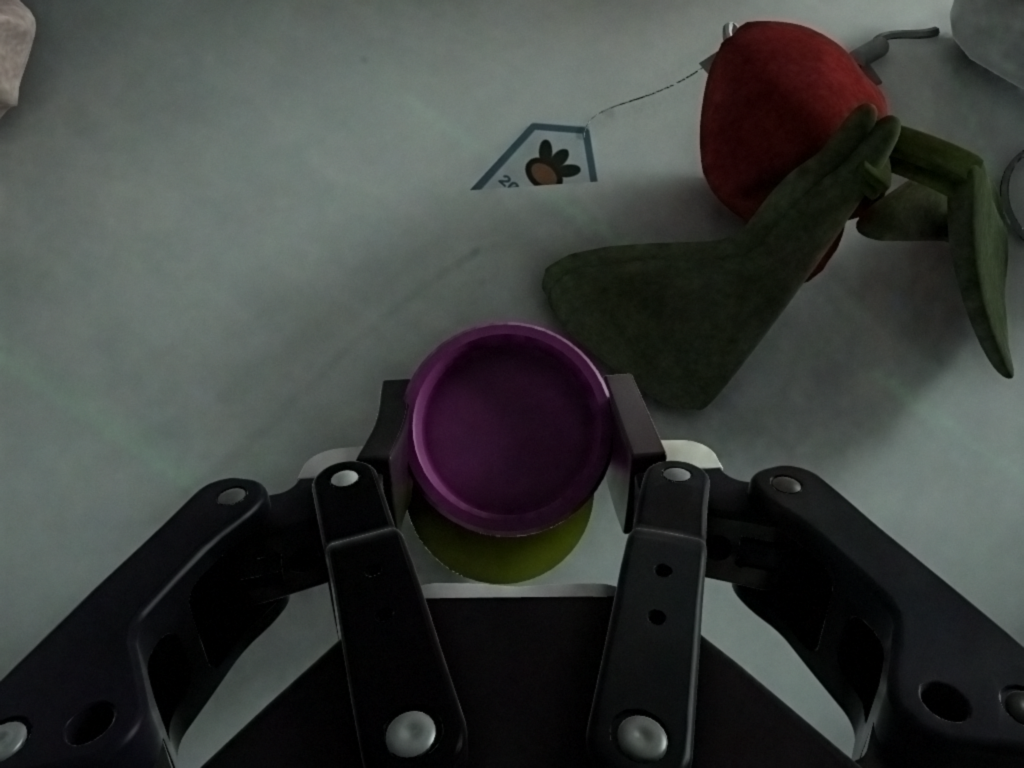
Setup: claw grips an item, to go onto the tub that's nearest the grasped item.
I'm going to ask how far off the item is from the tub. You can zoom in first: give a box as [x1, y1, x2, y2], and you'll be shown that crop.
[170, 140, 740, 710]
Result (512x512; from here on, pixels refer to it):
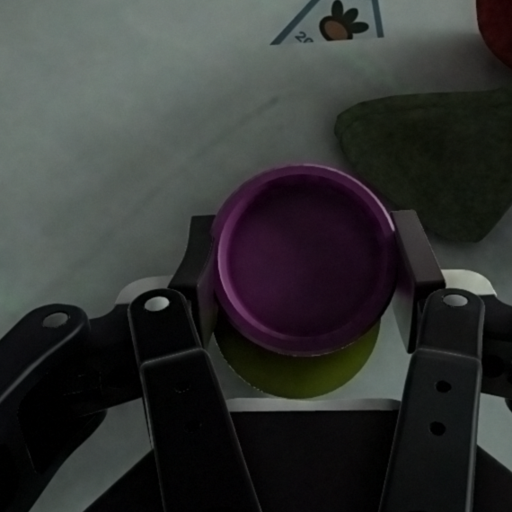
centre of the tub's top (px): [297, 308]
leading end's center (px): [303, 259]
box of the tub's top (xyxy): [210, 224, 381, 398]
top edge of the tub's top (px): [298, 223]
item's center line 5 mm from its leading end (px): [303, 255]
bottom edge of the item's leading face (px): [303, 356]
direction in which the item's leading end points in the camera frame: [-0.02, 0.25, 0.97]
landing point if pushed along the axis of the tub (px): [300, 263]
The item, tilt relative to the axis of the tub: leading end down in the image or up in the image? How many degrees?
0°
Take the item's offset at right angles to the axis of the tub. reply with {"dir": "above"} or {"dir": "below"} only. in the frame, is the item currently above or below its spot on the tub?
{"dir": "above"}
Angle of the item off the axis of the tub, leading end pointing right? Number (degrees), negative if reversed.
10
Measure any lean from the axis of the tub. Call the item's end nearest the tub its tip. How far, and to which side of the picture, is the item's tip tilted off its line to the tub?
10° to the right
